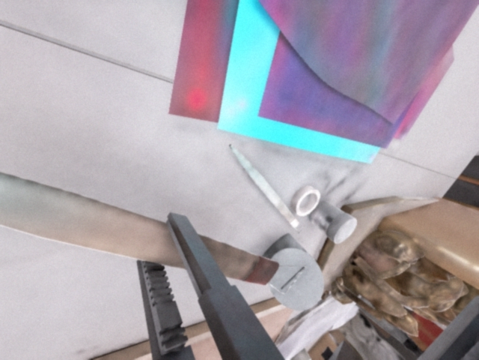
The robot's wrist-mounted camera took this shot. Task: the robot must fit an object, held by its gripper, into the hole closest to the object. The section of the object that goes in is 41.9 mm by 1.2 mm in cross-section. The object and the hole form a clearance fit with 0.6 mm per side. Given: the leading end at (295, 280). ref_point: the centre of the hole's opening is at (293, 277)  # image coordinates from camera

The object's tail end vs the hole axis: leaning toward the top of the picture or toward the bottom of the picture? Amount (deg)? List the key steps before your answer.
Leading end at (295, 280)
50 mm back along its center line: (269, 272)
If it were straight, that would be at (292, 288)
The difference has a component of 13.7 px toward the top of the picture
At about 1.21 px/mm, that's 13.7 / 1.21 = 11.3 mm
Its tail end leans asin(11.3 / 50) = 13° that way, so its leading end points toward the bottom of the picture
Answer: 13 degrees up
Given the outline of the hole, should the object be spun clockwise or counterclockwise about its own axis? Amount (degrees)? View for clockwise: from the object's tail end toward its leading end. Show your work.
Across its leading end, its midline runs from (285, 293) to (306, 266)
Matched to the hole, that would run from (283, 292) to (307, 268)
So it's rolled about 6° counterclockwise
Answer: 6 degrees clockwise
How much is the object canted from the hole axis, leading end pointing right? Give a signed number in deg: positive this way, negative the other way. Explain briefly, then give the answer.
Leading end at (295, 280)
50 mm back along its center line: (269, 272)
If it were straight, that would be at (292, 288)
The difference has a component of 22.8 px left
At about 1.07 px/mm, that's 22.8 / 1.07 = 21.3 mm
Its tail end leans asin(21.3 / 50) = 25° that way, so its leading end points right
Answer: 25
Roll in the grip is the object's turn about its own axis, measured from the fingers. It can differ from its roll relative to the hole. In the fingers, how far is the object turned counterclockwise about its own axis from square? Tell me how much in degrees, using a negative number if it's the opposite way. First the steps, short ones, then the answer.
Across its leading end, its midline runs from (285, 293) to (306, 266)
Square in the fingers, that would run from (284, 293) to (306, 266)
So it's rolled about 1° counterclockwise
Answer: 1
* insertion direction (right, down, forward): [0.35, 0.36, 0.87]
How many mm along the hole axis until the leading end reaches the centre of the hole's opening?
Unclear from nearly end-on: about 0 to 24 mm. A side view would settle it.
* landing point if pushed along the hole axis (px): (296, 278)
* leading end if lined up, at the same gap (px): (292, 279)
